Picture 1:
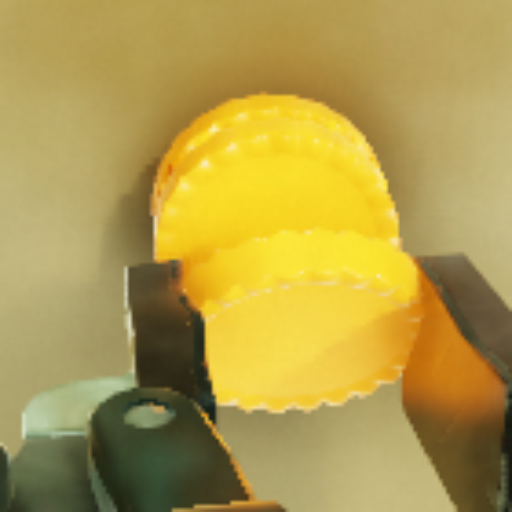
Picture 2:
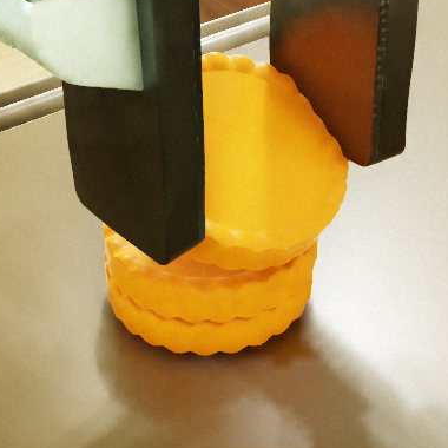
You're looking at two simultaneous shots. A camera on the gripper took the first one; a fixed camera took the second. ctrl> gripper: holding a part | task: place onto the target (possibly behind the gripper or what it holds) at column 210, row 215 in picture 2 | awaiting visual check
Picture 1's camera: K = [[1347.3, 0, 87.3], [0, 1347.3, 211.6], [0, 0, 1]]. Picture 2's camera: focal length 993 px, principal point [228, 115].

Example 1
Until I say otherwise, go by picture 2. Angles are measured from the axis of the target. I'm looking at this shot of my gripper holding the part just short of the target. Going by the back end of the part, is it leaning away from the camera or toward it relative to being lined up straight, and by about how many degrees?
Toward the camera, 23°
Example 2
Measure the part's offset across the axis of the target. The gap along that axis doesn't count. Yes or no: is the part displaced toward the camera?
Yes
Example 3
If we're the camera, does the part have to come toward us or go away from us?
away from us
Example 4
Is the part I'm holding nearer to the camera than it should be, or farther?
It's nearer than it should be.
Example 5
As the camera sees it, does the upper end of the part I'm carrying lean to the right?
Yes
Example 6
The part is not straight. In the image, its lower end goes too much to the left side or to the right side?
left
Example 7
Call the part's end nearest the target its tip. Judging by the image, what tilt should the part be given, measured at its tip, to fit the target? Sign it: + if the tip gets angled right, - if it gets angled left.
19°
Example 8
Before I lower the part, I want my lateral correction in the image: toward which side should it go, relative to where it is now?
The left.
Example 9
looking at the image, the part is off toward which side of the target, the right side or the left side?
the right side
